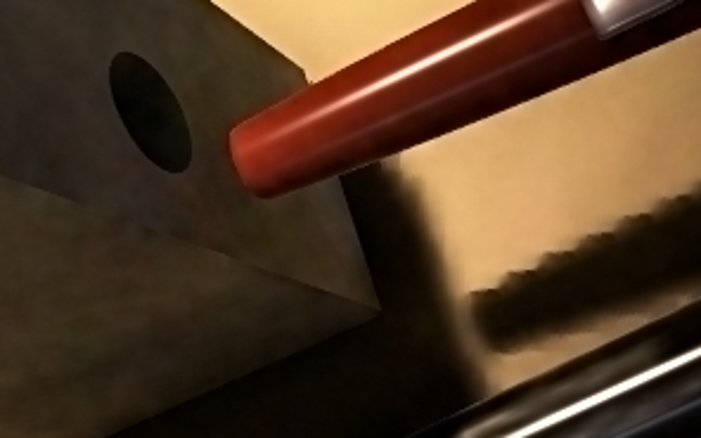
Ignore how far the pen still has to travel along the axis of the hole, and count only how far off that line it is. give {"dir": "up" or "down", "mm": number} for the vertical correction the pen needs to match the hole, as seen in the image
{"dir": "up", "mm": 8.8}

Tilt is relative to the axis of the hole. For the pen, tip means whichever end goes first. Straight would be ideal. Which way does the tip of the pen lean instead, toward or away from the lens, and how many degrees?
Toward the lens, 2°

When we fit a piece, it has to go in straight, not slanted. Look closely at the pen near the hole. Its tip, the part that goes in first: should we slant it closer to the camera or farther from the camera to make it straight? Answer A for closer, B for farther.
B

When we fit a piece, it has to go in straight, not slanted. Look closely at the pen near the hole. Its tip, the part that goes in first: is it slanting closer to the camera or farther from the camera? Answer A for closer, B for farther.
A

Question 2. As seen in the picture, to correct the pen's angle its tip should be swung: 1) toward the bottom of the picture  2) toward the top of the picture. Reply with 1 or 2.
1

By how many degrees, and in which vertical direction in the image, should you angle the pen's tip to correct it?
2° down
